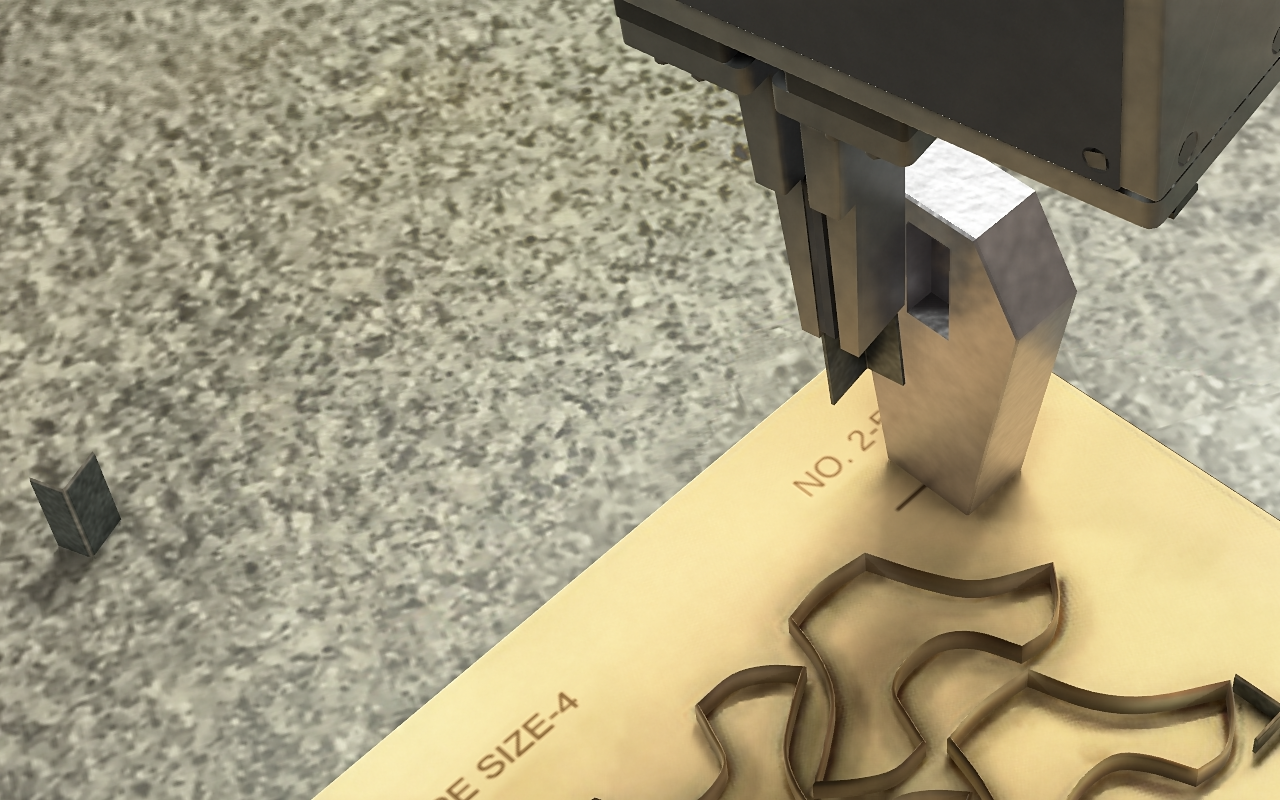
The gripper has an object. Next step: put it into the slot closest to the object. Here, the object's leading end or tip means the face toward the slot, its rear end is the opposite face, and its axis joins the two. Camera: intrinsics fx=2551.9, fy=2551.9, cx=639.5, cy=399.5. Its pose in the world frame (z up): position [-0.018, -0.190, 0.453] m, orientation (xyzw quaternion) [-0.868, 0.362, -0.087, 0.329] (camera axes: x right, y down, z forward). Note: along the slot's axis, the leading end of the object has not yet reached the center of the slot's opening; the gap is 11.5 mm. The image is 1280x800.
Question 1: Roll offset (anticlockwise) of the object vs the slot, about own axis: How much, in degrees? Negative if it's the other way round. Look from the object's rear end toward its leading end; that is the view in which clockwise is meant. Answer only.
+2
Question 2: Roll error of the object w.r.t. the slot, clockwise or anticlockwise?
Anticlockwise
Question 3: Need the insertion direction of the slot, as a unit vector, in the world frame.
[1.00, 0.00, 0.00]
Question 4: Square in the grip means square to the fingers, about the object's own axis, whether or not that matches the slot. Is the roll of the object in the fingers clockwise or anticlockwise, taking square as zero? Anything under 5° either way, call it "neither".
neither
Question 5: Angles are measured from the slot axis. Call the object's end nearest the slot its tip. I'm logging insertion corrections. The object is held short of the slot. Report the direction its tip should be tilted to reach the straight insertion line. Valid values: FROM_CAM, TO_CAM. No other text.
TO_CAM
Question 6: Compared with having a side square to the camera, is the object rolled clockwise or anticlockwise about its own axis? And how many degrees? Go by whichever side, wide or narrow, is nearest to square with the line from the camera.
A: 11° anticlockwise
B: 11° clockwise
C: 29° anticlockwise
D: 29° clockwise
C
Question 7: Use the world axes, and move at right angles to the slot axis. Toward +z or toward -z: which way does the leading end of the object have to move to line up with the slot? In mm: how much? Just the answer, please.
7 mm +z
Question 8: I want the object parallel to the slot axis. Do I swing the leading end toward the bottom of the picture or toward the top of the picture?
Down
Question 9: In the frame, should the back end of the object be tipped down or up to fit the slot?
up
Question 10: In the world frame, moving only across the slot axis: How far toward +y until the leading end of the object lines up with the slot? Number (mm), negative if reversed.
-2
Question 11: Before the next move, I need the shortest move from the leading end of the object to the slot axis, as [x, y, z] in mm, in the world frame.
[0.0, -1.6, 6.7]
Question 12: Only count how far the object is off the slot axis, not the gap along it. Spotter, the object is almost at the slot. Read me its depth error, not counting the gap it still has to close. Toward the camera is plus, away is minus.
-7 mm
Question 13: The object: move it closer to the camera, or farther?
Closer
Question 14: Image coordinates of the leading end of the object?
[881, 333]
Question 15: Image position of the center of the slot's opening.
[927, 281]
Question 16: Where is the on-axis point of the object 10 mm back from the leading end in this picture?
[850, 367]
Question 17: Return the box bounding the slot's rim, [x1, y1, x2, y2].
[906, 219, 949, 340]
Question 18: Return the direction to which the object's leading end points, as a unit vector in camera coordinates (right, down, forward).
[0.62, -0.66, 0.42]
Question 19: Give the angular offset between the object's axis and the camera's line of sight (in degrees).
61
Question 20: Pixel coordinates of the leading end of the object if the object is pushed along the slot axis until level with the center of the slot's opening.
[921, 300]
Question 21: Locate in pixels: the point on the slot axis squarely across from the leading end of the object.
[886, 314]
